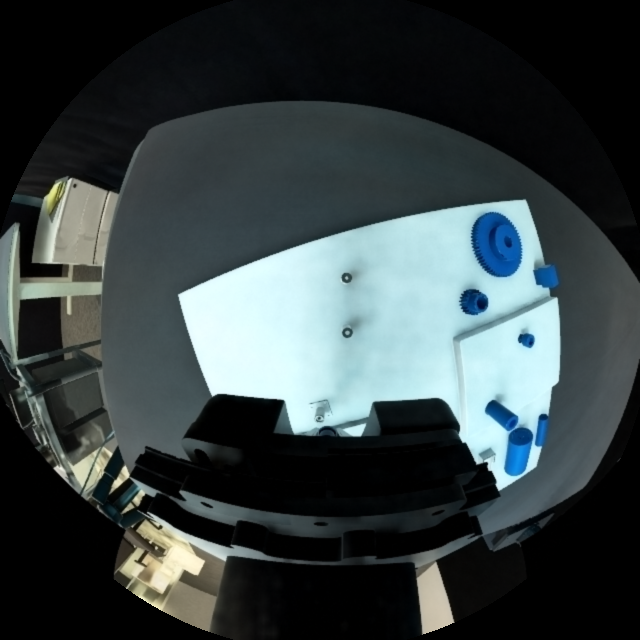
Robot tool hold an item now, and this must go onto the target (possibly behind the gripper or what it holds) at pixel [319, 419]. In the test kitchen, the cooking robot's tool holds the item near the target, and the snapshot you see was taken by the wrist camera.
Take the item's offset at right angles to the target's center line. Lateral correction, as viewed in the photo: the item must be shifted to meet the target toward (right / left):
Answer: Left
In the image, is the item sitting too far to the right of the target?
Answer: Yes
